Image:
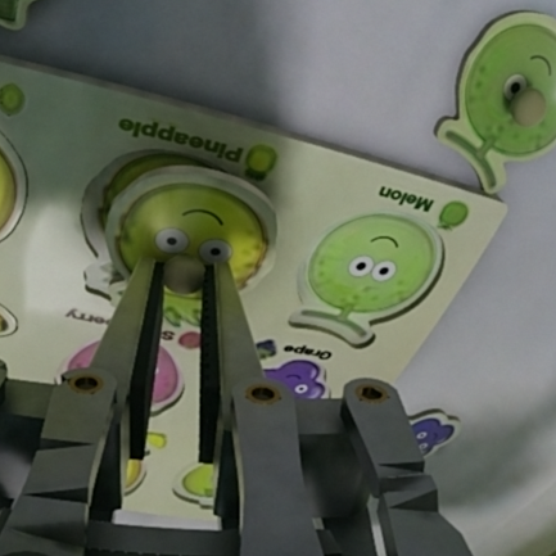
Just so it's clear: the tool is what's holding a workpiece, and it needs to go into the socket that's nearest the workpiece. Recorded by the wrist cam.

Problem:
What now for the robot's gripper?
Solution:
Swing the workpiece's back end 3.9 degrees right and 5.5 degrees closer to the camera, pivoting on its leading end. Shift the workpiece 9.2 mm left and 2.1 mm farther from the camera. Then guide it straight in.

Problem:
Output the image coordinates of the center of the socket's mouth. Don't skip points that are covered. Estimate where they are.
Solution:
(157, 241)

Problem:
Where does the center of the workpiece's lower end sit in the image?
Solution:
(187, 255)

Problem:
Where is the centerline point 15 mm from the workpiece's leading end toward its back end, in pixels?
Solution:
(184, 291)

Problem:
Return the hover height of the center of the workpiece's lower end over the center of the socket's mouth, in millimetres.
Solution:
9.8 mm

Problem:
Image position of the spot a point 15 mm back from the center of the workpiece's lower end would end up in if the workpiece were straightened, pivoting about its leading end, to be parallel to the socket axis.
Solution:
(188, 287)

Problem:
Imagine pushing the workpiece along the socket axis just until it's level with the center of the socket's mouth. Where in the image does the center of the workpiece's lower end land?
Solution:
(186, 236)

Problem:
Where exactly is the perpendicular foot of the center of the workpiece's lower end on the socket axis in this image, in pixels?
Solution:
(156, 260)
